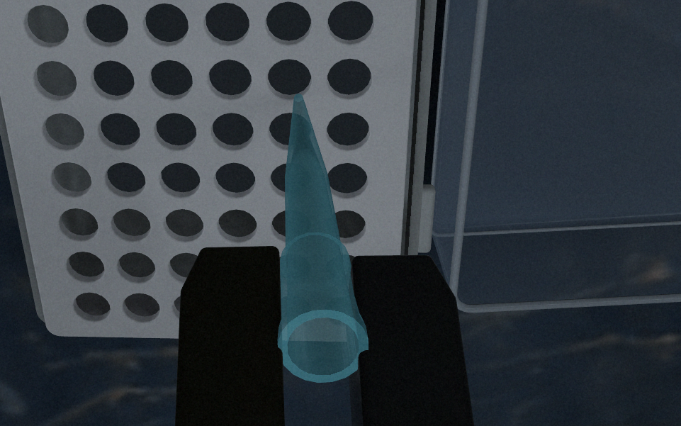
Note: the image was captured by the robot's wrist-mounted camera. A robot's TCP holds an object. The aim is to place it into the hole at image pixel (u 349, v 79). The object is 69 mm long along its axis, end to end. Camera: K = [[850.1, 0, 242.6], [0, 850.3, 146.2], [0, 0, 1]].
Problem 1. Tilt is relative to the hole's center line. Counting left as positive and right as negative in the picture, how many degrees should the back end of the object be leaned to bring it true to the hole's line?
3°
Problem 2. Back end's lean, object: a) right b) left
a
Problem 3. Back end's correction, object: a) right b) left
b
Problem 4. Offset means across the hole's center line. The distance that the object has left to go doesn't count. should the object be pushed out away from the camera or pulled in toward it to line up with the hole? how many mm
pulled in toward the camera, 2 mm
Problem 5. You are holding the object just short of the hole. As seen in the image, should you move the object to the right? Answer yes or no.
Yes
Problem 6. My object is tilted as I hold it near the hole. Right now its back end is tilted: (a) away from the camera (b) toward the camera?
b
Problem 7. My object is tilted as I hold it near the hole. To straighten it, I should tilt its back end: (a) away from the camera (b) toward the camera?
a
